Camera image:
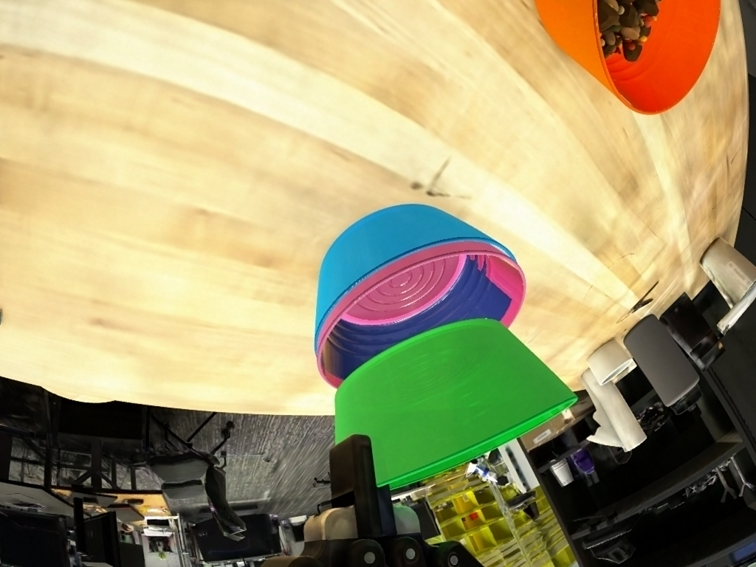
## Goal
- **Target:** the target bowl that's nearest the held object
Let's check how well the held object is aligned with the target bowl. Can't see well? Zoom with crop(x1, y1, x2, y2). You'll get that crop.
crop(140, 97, 610, 567)
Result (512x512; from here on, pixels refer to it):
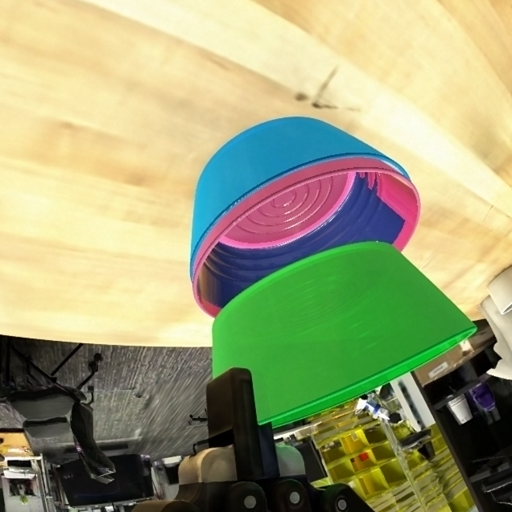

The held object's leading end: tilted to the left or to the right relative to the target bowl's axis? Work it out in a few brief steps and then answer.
Leading end at (309, 297)
50 mm back along its center line: (351, 396)
If it were straight, that would be at (353, 394)
The difference has a component of 3.2 px to the left
At about 2.4 px/mm, that's 3.2 / 2.4 = 1.3 mm
Its back end leans asin(1.3 / 50) = 1° that way, so its leading end points to the right
Answer: Right

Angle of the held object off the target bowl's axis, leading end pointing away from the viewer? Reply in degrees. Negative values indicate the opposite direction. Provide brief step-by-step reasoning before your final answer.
If it were straight, the held object would be seen about 66° from end-on
It's seen about 72° from end-on
Its back end leans 72 - 66 = 6° away from the viewer, so its leading end points toward the viewer
Answer: -6

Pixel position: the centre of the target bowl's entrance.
(315, 263)

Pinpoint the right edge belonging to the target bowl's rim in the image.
(418, 210)

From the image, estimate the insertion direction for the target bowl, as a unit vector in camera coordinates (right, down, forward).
[-0.31, -0.70, 0.65]

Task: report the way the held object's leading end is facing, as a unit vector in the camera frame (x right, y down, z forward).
[-0.32, -0.76, 0.57]

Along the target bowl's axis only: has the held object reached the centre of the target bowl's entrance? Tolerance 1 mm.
No

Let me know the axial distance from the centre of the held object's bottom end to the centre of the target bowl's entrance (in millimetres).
14.5 mm

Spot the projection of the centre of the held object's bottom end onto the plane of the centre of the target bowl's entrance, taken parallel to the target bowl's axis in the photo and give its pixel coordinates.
(297, 272)
